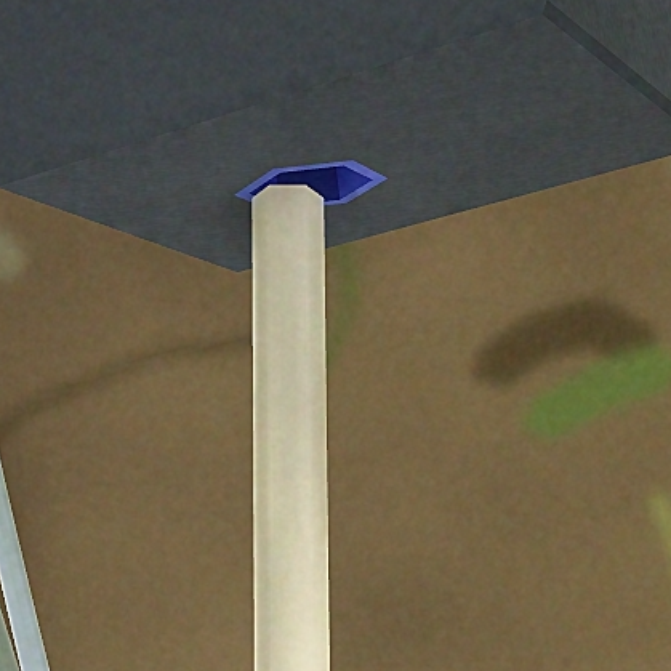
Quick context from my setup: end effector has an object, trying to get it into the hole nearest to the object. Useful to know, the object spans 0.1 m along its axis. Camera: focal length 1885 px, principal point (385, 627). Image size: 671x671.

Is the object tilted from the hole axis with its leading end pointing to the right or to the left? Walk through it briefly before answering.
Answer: Leading end at (287, 197)
20 mm back along its center line: (290, 486)
If it were straight, that would be at (321, 491)
The difference has a component of 29.9 px to the left
At about 15.25 px/mm, that's 29.9 / 15.25 = 2.0 mm
Its tail end leans asin(2.0 / 20) = 6° that way, so its leading end points to the right
=> right
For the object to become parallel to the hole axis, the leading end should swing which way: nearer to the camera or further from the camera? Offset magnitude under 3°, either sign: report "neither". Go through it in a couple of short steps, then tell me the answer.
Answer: If it were straight, the object would be seen about 72° from end-on
It's seen about 66° from end-on
Its tail end leans 72 - 66 = 6° nearer to the camera, so its leading end points further from the camera
=> nearer
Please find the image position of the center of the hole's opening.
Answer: (311, 186)
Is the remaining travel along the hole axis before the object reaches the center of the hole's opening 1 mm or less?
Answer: yes
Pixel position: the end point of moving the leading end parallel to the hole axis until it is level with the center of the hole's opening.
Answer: (287, 189)
